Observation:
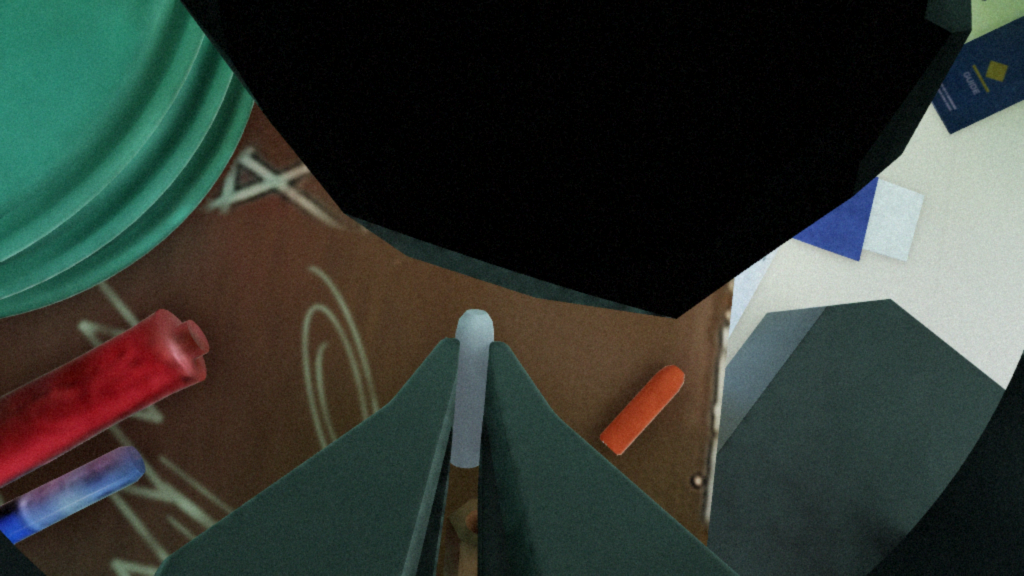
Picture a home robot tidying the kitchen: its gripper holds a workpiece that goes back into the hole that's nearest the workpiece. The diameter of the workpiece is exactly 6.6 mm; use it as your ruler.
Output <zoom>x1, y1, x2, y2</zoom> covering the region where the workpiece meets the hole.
<zoom>300, 286, 590, 576</zoom>
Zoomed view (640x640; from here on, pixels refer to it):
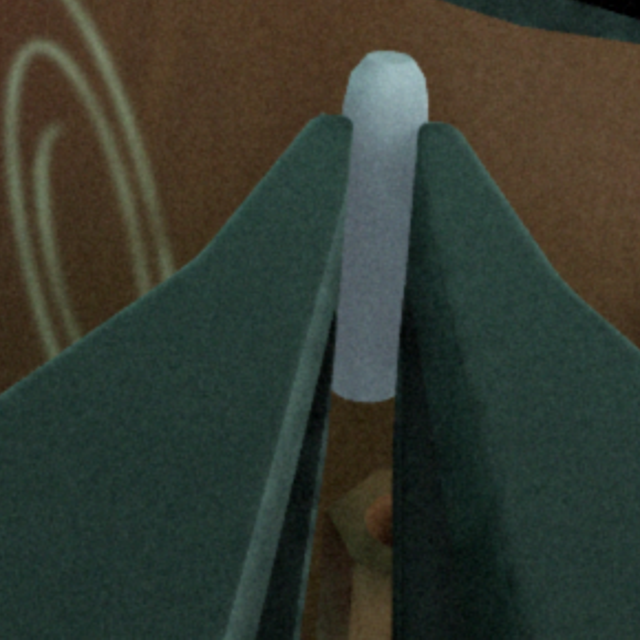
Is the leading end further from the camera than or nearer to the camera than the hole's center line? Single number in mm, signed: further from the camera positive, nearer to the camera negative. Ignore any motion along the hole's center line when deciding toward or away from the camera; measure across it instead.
6
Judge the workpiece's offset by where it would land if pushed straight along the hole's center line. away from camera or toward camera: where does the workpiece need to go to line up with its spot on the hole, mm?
toward camera, 6 mm
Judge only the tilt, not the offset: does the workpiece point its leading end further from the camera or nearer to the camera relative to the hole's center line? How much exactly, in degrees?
7° nearer
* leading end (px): (364, 386)
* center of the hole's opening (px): (411, 520)
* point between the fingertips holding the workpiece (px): (380, 181)
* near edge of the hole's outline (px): (409, 551)
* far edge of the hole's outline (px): (413, 490)
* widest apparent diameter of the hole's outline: 94 px
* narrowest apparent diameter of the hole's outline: 61 px
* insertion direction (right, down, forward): [-0.09, 0.93, 0.36]
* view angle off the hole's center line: 52°
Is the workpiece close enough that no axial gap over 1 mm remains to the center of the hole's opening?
no
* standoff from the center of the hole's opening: 8 mm
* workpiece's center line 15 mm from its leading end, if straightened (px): (376, 224)
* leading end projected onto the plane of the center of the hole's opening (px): (358, 470)
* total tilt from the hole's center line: 7°
